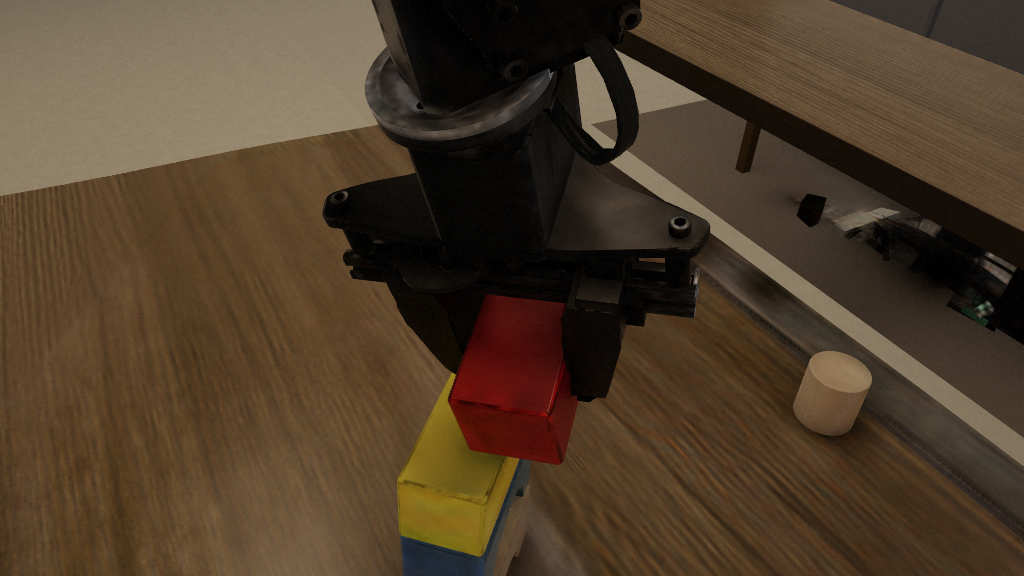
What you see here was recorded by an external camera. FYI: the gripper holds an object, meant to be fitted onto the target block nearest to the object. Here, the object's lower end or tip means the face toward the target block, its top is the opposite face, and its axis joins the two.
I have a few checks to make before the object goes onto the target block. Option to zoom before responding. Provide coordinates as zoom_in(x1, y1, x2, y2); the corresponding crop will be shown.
zoom_in(340, 106, 810, 576)
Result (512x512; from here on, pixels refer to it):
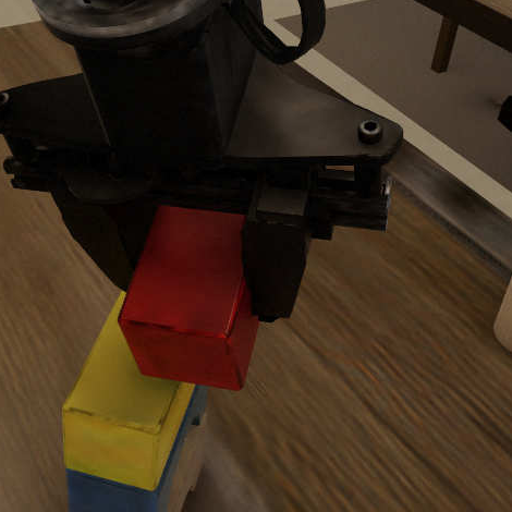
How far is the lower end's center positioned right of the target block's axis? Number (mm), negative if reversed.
21.1
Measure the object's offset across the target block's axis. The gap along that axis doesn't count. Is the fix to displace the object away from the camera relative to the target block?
No
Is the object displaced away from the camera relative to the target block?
Yes
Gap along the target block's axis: 14.0 mm
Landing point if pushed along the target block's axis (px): (213, 325)
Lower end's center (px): (216, 293)
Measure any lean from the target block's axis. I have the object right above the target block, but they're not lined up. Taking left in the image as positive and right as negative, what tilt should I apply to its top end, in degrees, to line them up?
-11.4°
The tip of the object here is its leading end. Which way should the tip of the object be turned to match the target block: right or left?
Left
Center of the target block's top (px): (143, 343)
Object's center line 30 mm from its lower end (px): (201, 235)
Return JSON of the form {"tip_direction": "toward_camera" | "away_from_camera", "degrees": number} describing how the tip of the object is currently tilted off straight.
{"tip_direction": "away_from_camera", "degrees": 14.0}
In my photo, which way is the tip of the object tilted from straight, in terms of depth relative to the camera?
Away from the camera
